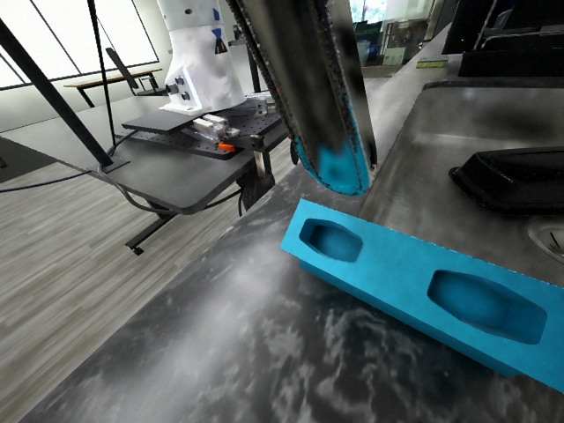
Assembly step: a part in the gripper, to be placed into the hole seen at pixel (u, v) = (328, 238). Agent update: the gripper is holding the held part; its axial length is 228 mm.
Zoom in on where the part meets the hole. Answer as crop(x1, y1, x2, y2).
crop(160, 0, 470, 310)
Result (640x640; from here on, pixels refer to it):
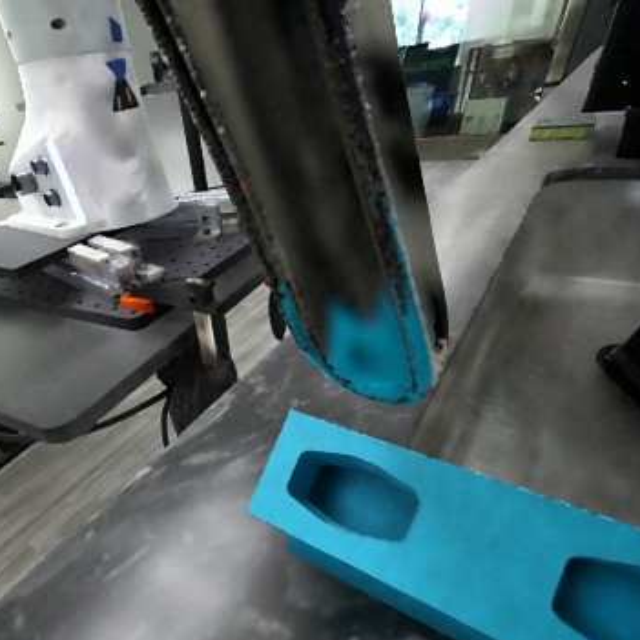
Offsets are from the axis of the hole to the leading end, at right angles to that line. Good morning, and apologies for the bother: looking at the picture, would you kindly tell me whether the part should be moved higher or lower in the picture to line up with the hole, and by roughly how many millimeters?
Lower, by 18.0 mm
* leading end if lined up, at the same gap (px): (336, 485)
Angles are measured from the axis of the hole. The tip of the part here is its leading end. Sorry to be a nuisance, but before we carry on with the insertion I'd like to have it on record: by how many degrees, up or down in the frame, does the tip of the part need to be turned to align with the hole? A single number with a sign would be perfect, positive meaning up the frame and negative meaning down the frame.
-3.0°
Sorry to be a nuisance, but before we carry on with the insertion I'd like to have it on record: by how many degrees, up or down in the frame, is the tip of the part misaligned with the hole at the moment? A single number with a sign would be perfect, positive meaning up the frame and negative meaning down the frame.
+3.0°
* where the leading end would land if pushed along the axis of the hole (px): (387, 405)
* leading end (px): (380, 384)
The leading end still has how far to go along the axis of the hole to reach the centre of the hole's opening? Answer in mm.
Hard to tell when looking along the axis: roughly 9 to 20 mm. A side view would help.
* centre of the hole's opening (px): (348, 493)
